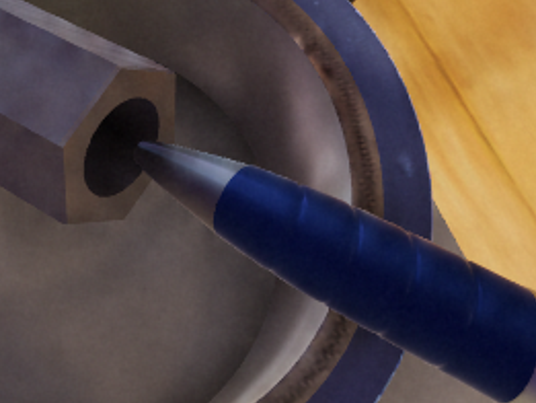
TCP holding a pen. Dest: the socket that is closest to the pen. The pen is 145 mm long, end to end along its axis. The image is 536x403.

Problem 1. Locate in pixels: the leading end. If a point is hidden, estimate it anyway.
(141, 151)
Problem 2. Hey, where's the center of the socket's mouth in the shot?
(122, 147)
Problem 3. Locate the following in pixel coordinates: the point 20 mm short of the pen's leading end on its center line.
(281, 224)
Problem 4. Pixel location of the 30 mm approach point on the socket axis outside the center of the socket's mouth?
(341, 264)
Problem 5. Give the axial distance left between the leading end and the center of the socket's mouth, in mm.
1.5
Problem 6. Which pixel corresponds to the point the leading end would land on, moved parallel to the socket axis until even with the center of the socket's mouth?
(131, 145)
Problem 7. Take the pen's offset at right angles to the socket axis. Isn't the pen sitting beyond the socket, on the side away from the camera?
Yes
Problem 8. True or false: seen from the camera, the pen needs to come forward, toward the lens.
True
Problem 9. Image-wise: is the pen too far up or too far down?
Too far up
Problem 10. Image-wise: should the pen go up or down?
Down
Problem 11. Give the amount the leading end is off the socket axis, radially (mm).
1.7
